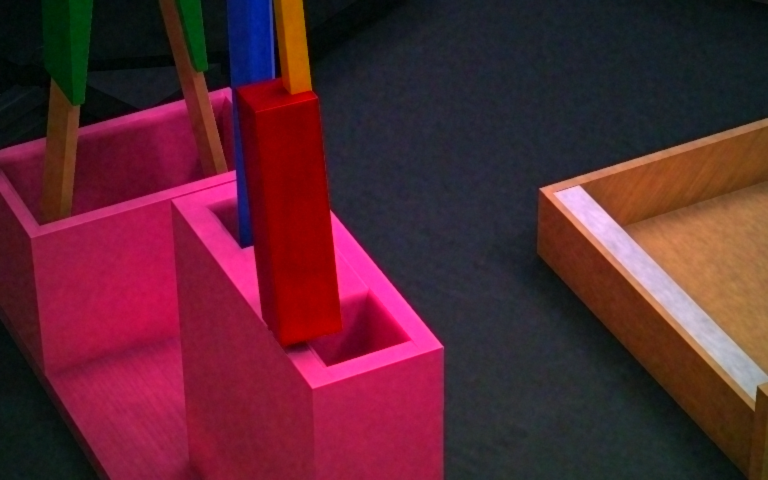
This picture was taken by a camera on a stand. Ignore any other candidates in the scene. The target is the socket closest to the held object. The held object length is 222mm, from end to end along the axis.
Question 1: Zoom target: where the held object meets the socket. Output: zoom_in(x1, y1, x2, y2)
zoom_in(100, 140, 440, 480)
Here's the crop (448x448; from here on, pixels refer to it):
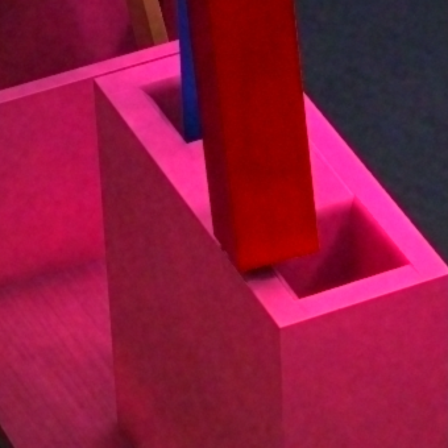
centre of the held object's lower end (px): (266, 243)
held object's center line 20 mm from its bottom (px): (255, 144)
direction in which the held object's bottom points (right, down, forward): [0.08, 0.88, 0.47]
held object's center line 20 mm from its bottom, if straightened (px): (263, 153)
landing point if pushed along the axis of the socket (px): (267, 257)

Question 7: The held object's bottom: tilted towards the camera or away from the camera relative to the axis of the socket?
towards

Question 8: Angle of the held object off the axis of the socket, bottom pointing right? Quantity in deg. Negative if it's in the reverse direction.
4

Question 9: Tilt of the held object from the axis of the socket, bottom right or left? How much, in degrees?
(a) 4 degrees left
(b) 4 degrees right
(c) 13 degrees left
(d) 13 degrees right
b

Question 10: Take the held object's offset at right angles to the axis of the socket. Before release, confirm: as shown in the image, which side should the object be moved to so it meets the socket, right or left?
Right

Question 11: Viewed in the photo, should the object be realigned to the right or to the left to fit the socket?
Right

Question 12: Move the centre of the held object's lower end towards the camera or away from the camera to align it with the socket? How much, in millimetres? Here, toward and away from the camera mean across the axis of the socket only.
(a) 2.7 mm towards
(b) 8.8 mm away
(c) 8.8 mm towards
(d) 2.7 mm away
d

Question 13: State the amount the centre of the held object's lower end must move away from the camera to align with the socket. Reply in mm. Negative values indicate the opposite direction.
2.7

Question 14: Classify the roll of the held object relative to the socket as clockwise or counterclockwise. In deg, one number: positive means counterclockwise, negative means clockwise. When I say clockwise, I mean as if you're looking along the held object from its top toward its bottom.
-5

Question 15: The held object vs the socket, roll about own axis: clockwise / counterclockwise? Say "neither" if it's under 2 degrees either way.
clockwise
